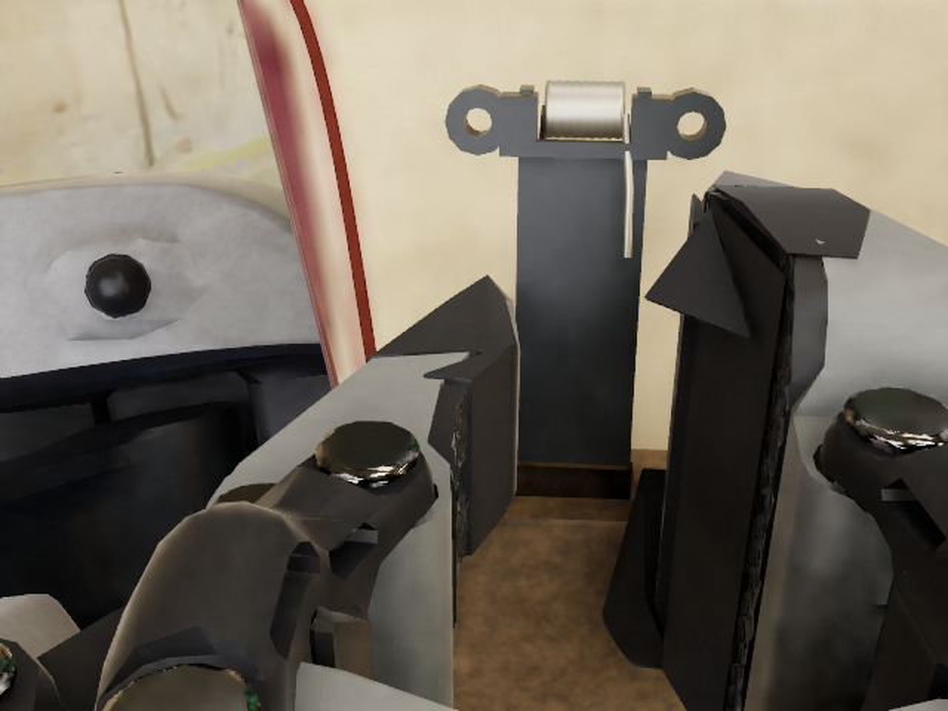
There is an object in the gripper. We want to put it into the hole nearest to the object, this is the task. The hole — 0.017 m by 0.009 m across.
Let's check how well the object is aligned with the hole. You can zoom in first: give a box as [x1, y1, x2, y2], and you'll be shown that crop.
[310, 40, 880, 610]
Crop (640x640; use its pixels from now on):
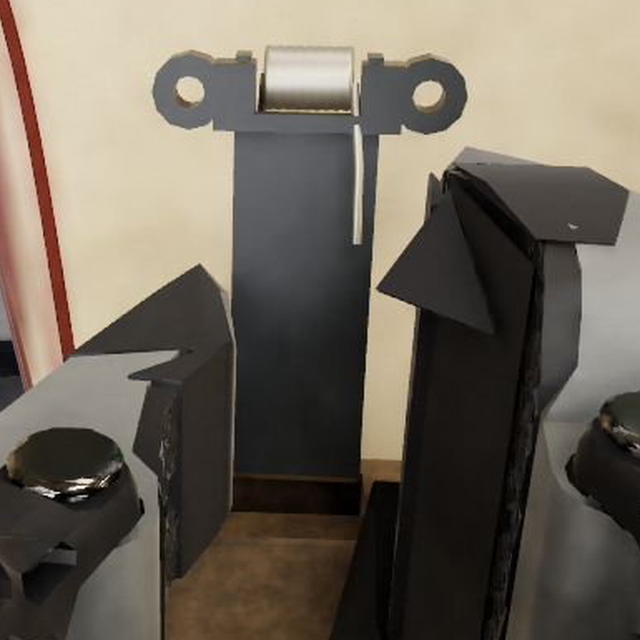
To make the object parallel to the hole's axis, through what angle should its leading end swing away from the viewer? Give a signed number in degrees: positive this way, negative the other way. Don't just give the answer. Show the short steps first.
Leading end at [293, 473]
30 mm back along its center line: [303, 223]
If it were straight, that would be at [300, 232]
The difference has a component of 9.3 px away from the viewer
At about 3.36 px/mm, that's 9.3 / 3.36 = 2.8 mm
Its tail end leans asin(2.8 / 30) = 5° that way, so its leading end points toward the viewer
Answer: 5
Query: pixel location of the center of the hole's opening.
[291, 492]
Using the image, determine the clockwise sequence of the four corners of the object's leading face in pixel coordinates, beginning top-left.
[232, 457], [357, 463], [358, 490], [228, 483]
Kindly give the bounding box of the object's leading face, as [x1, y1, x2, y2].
[228, 457, 358, 490]
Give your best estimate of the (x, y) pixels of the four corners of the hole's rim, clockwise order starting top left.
[220, 469], [362, 473], [365, 515], [216, 511]
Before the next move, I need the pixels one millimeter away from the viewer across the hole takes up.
4.7
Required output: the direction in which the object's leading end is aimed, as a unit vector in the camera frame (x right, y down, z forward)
[0.00, 0.93, 0.37]
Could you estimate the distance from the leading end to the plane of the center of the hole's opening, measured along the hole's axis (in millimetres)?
2.7
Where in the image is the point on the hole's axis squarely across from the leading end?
[291, 472]
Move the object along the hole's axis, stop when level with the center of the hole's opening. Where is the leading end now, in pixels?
[293, 493]
